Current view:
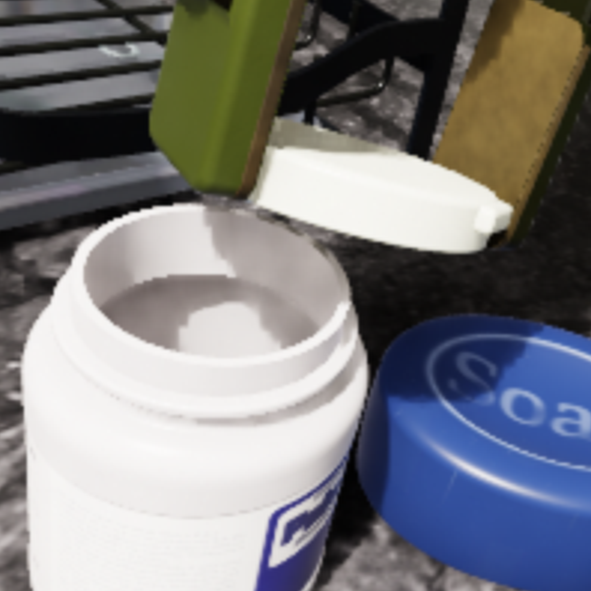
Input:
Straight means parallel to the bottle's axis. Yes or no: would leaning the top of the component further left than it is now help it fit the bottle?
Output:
yes

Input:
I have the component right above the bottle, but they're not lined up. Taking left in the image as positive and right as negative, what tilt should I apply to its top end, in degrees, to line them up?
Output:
5°

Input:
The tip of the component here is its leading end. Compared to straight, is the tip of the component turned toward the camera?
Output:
Yes

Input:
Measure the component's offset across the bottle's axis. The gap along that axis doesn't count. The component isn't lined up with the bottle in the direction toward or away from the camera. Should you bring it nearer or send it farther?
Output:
Nearer

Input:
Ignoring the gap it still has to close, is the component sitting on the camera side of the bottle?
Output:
No

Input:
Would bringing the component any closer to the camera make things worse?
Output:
No

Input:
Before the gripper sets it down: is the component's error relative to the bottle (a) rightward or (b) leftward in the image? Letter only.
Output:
a

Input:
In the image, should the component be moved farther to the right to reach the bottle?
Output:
No
